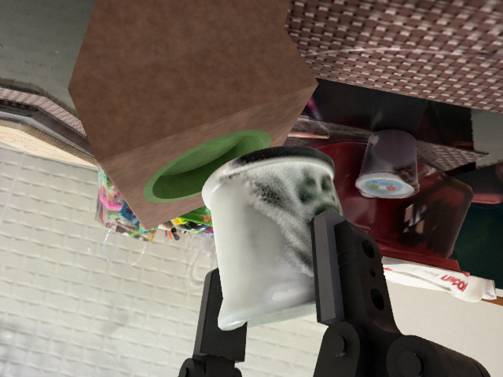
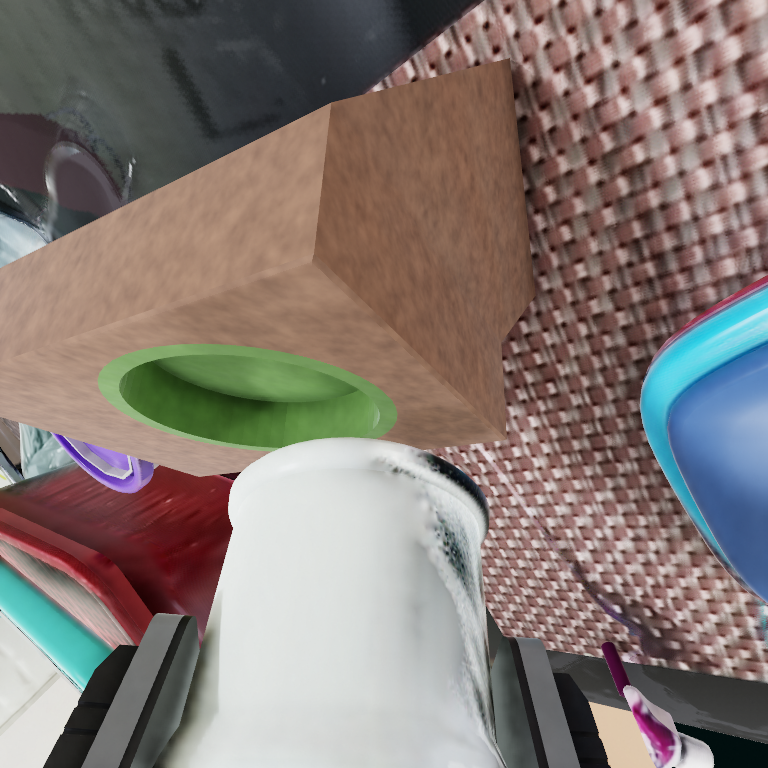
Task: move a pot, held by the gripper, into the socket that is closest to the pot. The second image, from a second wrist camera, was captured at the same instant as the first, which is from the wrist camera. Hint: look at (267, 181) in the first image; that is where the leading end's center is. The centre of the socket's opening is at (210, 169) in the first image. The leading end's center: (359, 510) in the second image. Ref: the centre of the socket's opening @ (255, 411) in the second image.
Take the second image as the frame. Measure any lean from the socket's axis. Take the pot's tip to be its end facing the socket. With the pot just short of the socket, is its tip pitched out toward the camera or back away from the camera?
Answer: Back away from the camera

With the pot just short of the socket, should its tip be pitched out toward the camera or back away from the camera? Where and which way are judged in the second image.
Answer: Out toward the camera

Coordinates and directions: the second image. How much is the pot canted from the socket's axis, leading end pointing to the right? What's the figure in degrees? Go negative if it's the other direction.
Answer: 4

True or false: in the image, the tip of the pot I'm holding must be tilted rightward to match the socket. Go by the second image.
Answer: False
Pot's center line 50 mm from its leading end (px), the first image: (292, 285)
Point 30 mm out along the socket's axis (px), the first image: (233, 217)
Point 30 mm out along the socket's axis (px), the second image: (238, 525)
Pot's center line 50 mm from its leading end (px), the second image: (338, 745)
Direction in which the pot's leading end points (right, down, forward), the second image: [0.05, -0.73, 0.68]
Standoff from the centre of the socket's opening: 24.5 mm
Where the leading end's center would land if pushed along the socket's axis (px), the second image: (365, 420)
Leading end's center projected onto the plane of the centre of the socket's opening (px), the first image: (245, 139)
